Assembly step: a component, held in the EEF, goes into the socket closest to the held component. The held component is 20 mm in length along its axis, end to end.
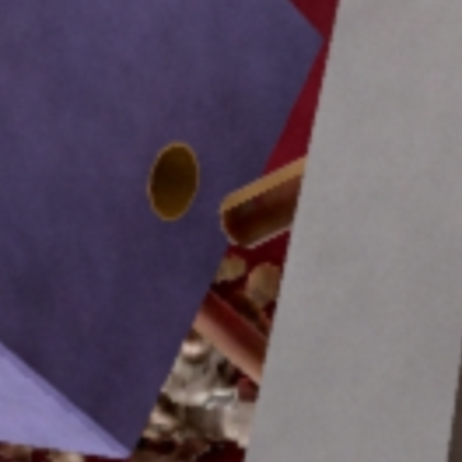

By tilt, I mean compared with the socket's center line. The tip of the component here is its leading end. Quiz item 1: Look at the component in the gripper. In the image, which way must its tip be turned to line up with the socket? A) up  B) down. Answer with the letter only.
A
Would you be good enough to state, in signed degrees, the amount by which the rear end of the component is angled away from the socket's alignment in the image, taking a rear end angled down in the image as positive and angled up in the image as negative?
-25°
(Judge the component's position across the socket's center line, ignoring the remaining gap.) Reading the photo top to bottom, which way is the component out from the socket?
Toward the bottom
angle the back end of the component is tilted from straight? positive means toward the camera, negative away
-13°
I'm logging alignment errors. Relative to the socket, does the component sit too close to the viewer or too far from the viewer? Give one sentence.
It sits too close to the viewer.
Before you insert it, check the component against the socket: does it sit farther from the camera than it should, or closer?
Closer
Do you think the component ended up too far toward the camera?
Yes
